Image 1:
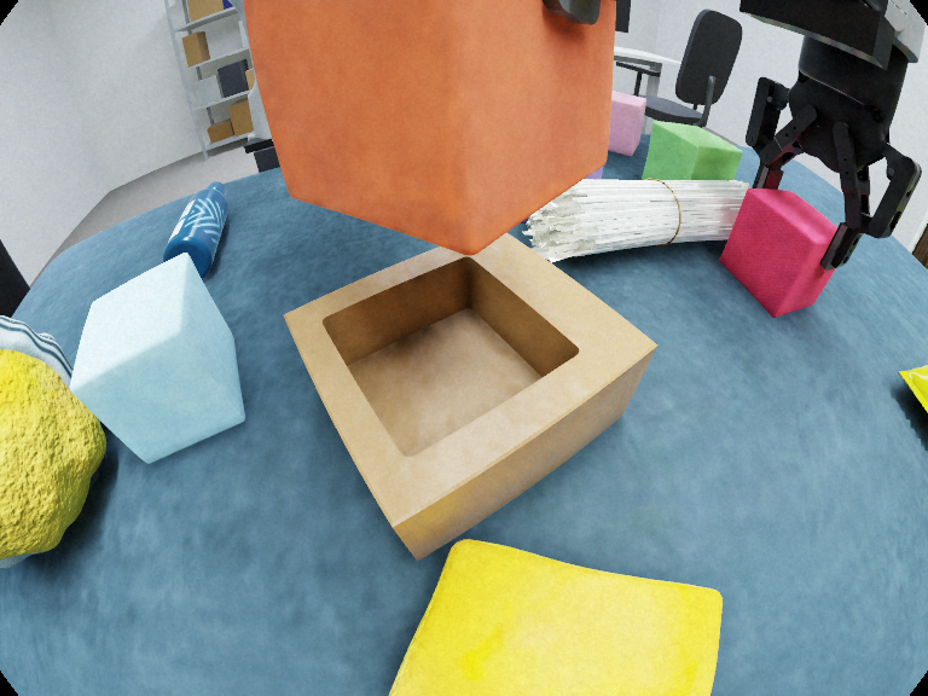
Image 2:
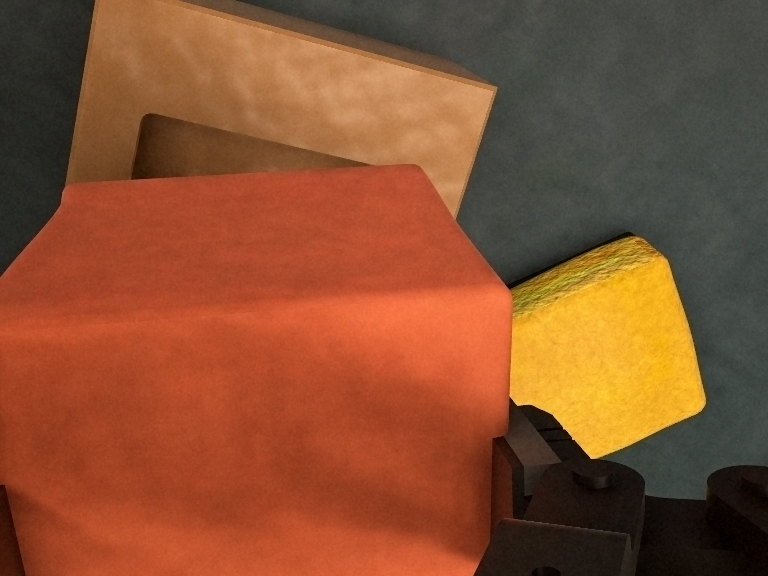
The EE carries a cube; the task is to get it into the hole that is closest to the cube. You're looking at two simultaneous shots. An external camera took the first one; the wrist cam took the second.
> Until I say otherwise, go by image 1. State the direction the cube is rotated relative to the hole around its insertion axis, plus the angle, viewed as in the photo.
counterclockwise, 17°
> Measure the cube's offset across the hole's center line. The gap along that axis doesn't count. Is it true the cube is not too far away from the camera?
No
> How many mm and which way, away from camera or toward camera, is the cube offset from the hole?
7.4 mm away from the camera.
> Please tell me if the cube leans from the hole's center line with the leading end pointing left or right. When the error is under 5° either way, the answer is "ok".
ok
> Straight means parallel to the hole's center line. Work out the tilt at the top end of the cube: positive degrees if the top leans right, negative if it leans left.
-2°
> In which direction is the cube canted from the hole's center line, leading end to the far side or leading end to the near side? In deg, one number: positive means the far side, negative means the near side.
-3
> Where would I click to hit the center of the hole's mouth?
[442, 334]
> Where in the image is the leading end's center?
[450, 174]
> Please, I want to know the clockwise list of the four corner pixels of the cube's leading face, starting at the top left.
[289, 200], [440, 135], [606, 167], [472, 263]
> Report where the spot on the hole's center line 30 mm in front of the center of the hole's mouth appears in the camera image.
[437, 269]
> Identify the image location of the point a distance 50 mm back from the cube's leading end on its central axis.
[435, 4]
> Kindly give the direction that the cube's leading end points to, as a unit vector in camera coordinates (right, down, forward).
[0.06, 0.70, 0.72]
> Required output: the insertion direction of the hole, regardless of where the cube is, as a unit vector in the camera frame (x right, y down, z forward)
[0.03, 0.66, 0.75]
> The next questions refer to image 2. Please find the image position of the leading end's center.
[260, 331]
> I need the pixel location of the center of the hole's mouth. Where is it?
[252, 271]
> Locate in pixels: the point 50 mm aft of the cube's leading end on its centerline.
[262, 461]
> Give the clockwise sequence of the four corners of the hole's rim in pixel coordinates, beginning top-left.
[140, 110], [414, 174], [345, 405], [92, 366]
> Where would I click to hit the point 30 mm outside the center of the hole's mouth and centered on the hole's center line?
[258, 315]
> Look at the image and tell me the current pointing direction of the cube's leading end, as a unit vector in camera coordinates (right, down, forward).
[-0.13, -0.37, 0.92]
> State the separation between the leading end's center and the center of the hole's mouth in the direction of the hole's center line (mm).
59.5 mm
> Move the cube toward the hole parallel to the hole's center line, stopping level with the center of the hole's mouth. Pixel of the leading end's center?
[246, 239]
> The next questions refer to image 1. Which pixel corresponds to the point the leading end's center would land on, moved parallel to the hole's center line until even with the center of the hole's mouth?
[457, 319]
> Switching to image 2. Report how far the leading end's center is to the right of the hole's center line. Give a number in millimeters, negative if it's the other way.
-0.1
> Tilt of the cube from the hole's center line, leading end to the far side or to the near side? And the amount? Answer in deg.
far side, 1°
